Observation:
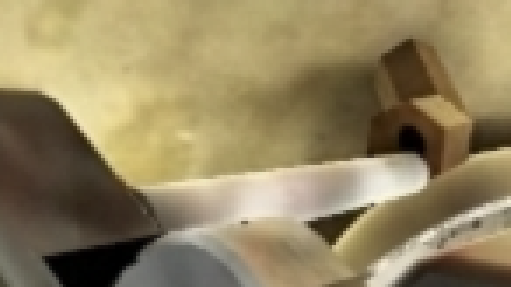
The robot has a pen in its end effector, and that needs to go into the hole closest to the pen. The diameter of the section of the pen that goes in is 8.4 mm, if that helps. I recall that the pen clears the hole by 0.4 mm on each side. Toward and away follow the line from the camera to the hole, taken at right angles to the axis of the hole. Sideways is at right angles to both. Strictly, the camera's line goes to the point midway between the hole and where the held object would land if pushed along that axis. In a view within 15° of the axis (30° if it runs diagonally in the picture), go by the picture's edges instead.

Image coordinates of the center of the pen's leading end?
(410, 172)
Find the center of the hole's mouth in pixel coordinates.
(405, 145)
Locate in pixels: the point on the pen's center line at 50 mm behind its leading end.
(326, 189)
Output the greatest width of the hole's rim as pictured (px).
43 px
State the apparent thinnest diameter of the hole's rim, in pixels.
40 px
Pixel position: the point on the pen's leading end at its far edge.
(393, 179)
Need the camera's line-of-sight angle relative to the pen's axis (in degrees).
17°
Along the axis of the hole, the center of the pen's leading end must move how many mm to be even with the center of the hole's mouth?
Unclear from this far: roughly 0 to 10 mm. A closer look would help.
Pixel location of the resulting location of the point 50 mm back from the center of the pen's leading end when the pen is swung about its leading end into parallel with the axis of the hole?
(329, 208)
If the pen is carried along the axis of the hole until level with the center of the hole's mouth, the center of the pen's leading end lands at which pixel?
(411, 172)
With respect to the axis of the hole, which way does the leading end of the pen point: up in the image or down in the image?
Down
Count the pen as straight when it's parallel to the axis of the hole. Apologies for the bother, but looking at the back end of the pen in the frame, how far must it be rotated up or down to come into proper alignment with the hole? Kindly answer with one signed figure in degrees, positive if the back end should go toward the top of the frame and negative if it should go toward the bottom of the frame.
-4°
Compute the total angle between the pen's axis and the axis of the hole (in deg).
4°
